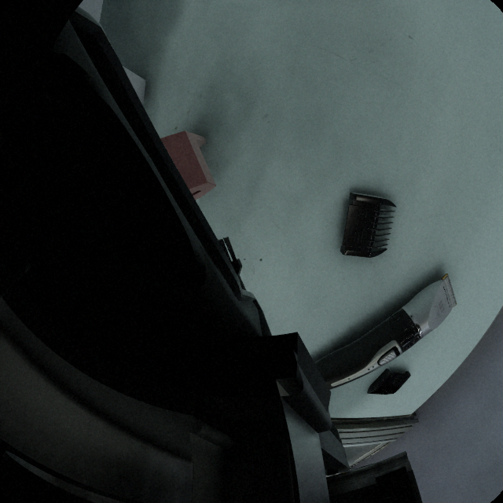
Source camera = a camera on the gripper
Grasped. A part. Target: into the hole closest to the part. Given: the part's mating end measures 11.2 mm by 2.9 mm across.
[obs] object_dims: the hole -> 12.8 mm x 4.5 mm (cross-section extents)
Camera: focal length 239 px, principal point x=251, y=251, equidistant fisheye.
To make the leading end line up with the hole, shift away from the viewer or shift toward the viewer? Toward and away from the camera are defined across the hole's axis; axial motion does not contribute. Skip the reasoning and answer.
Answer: Away
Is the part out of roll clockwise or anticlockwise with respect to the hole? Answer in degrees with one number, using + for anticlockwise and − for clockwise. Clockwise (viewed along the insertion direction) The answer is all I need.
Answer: +8
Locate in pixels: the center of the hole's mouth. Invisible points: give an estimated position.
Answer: x=190, y=195
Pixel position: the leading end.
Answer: x=217, y=239
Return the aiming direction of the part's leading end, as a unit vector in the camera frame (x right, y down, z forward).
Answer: [-0.39, -0.92, 0.01]
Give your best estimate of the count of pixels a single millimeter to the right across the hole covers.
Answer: 1.8
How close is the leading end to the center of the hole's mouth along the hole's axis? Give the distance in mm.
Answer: 28.4 mm
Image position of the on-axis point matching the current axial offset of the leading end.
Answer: x=211, y=243
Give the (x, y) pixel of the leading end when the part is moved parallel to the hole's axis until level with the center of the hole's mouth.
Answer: x=195, y=189
